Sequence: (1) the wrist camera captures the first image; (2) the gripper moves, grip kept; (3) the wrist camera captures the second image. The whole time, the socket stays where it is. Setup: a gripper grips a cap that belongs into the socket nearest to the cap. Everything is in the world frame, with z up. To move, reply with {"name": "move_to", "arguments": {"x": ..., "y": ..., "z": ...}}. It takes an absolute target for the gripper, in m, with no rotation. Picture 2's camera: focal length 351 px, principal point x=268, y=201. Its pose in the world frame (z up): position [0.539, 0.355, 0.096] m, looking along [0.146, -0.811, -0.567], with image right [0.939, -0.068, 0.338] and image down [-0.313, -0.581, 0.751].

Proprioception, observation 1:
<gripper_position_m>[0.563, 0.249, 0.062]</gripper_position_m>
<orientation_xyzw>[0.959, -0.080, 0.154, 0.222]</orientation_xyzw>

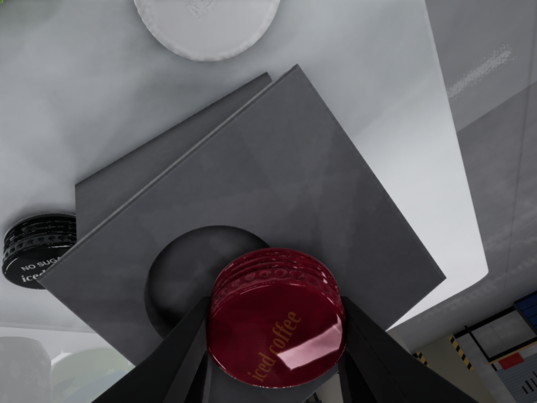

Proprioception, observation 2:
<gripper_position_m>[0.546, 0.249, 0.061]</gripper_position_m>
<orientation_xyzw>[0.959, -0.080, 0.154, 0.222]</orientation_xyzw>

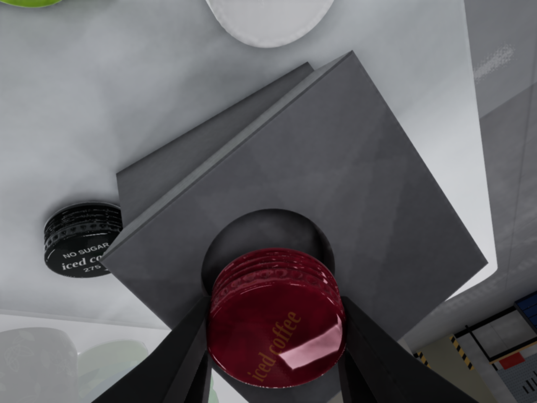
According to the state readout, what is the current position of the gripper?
[0.546, 0.249, 0.061]

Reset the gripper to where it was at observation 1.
{"name": "move_to", "arguments": {"x": 0.563, "y": 0.249, "z": 0.062}}

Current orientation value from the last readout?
[0.959, -0.080, 0.154, 0.222]

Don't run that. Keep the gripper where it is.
{"name": "move_to", "arguments": {"x": 0.546, "y": 0.249, "z": 0.061}}

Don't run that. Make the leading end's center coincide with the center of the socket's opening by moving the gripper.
{"name": "move_to", "arguments": {"x": 0.547, "y": 0.249, "z": 0.054}}
